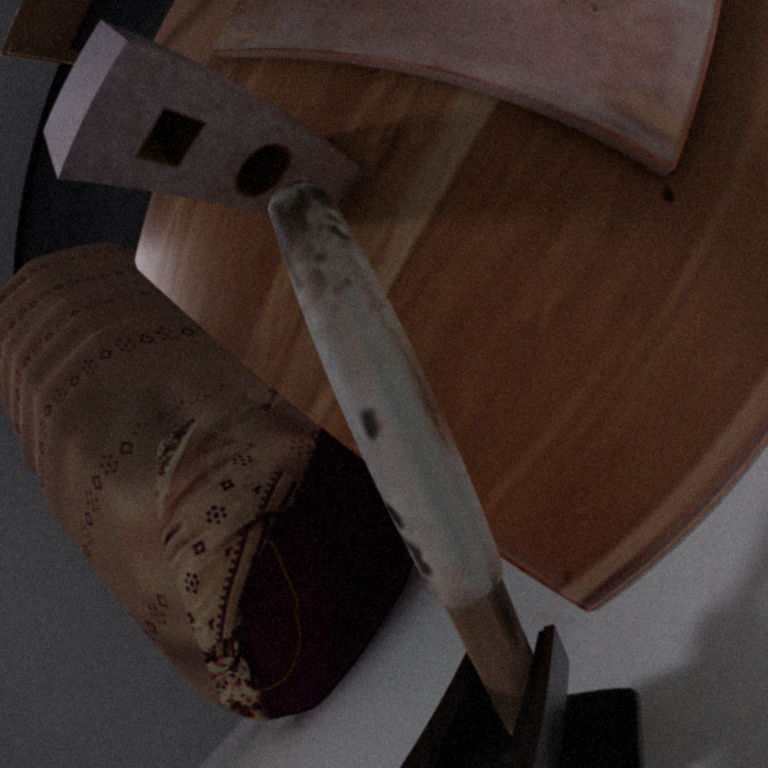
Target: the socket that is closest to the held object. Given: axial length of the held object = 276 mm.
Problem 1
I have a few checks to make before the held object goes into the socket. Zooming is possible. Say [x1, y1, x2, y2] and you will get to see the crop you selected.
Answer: [200, 70, 550, 420]
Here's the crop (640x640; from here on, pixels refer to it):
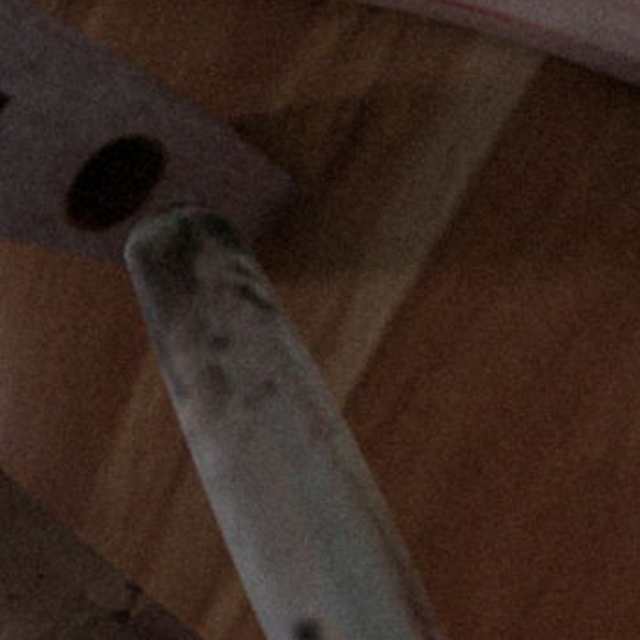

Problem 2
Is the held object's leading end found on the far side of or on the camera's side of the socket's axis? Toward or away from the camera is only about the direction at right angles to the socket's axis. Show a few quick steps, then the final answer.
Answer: Leading end at (175, 230), socket at (116, 184)
Gap along the axis ≈ 29.6 mm
Pushed straight in, it lands at (103, 160)
Its miss has a component of 26.5 px towards the camera
Scale that way ≈ 2.69 px/mm
Offset = 26.5 / 2.69 = 9.9 mm
So: Camera's side

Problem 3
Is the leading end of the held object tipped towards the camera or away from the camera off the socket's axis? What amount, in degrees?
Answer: Away, 7 degrees

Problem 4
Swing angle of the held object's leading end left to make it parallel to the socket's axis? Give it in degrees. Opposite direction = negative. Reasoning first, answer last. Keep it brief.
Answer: Leading end at (175, 230)
50 mm back along its center line: (263, 427)
If it were straight, that would be at (332, 392)
The difference has a component of 73.4 px left
At about 5.51 px/mm, that's 73.4 / 5.51 = 13.3 mm
Its tail end leans asin(13.3 / 50) = 15° that way, so its leading end points right
So: +15
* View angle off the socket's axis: 49 degrees
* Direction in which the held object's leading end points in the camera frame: [-0.41, -0.90, 0.14]
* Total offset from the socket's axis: 10.1 mm
